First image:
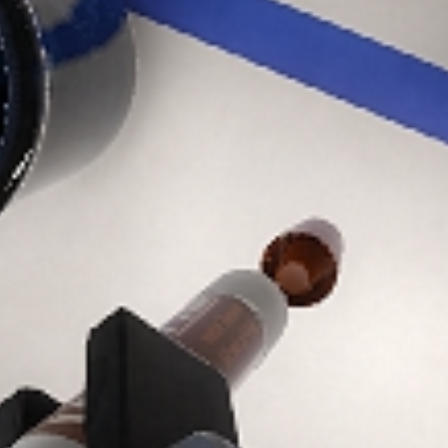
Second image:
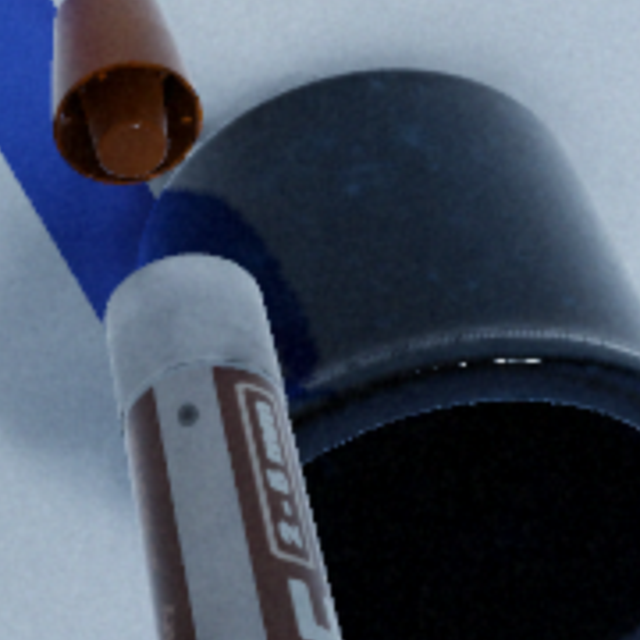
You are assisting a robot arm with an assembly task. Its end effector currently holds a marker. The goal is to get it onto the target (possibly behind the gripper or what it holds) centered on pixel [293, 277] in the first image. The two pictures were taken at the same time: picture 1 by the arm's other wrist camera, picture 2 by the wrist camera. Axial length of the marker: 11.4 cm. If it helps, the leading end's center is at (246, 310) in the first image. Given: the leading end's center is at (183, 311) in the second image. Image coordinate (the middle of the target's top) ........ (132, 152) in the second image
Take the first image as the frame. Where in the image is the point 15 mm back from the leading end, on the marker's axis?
(223, 334)

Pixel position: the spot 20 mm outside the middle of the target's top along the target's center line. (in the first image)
(273, 306)

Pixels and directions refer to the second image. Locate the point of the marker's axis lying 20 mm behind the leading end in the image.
(208, 442)

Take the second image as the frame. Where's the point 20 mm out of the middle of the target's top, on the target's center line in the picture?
(153, 258)

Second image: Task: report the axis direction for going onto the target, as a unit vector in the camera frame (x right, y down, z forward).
[-0.05, -0.71, 0.70]

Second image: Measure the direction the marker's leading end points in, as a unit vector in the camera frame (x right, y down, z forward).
[-0.06, -0.74, 0.67]

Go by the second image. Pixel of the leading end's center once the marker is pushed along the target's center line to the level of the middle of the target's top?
(155, 174)

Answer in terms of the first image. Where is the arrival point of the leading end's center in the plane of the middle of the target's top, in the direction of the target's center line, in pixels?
(274, 274)

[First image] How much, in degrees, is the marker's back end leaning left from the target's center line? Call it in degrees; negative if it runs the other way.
2

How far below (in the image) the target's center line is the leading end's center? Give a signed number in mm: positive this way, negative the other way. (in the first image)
-0.4
